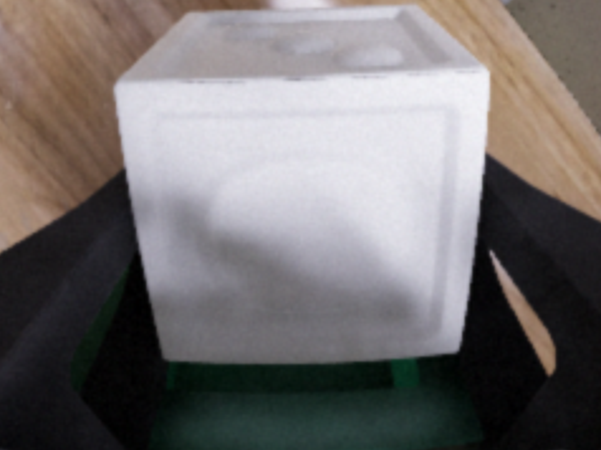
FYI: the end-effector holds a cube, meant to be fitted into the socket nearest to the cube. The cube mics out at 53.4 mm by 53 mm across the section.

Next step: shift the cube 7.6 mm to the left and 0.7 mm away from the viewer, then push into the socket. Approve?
Not yet. Tilt the cube's back end 8 deg toward the viewer, pivoting on its leading end. Then make that move, and slide it straight in.
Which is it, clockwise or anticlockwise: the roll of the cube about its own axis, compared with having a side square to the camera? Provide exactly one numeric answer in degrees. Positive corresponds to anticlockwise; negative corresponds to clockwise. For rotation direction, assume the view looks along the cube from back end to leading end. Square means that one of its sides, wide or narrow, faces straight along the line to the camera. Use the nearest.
-1
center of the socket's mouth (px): (275, 289)
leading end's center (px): (310, 277)
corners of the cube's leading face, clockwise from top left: (205, 215), (412, 209), (461, 354), (161, 362)
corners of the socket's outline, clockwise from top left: (174, 212), (385, 207), (421, 385), (125, 385)
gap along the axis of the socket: 3.8 mm
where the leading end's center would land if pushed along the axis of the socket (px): (310, 289)
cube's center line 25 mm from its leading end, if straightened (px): (306, 185)
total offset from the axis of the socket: 7.6 mm
